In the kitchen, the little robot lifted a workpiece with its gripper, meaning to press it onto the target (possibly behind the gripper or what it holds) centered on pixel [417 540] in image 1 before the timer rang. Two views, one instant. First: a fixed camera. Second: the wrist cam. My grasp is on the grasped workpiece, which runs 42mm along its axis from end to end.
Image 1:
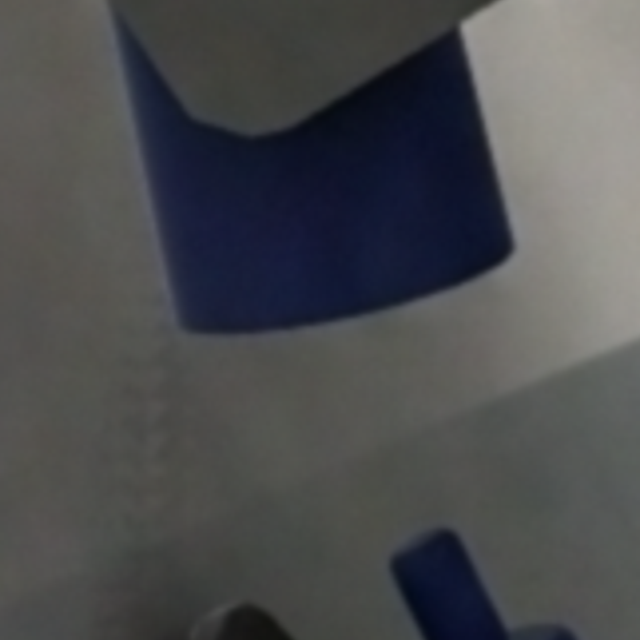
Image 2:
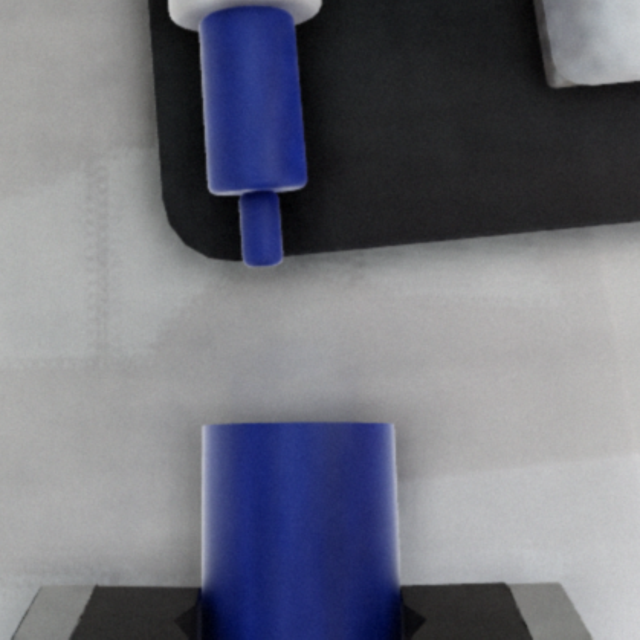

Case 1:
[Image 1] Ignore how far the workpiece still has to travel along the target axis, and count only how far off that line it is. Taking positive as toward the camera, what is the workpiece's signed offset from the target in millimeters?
+3.1 mm

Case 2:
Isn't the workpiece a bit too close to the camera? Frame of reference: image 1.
Yes

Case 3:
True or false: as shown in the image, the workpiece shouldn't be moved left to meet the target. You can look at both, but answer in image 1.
False

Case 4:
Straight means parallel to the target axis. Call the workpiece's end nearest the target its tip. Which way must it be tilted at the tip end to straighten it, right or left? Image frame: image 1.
right
